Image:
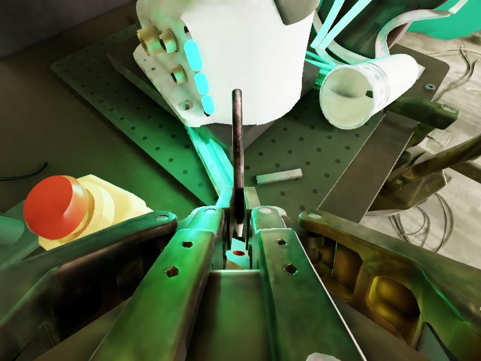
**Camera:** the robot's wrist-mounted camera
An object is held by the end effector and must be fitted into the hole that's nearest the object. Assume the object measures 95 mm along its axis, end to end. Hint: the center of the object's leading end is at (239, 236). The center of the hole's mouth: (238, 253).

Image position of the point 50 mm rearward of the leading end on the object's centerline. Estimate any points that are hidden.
(238, 159)
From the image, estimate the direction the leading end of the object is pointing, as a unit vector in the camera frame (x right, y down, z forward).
[0.02, 1.00, -0.01]
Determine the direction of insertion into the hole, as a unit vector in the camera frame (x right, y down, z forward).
[-0.03, 1.00, 0.01]
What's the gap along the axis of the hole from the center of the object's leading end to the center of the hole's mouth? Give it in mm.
10.8 mm
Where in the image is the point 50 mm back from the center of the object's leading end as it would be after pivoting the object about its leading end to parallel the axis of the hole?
(242, 159)
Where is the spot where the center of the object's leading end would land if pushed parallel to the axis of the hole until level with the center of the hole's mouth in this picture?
(239, 253)
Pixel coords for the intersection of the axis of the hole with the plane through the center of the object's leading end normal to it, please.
(239, 236)
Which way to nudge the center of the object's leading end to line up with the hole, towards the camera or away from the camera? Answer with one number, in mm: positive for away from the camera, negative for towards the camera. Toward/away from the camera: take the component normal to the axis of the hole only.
0.2
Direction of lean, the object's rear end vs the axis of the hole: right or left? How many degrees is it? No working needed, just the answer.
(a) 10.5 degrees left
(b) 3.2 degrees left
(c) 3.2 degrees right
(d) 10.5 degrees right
b
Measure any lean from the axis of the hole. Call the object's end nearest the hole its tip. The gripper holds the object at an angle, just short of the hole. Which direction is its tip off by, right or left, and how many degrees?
Right, 3.2 degrees
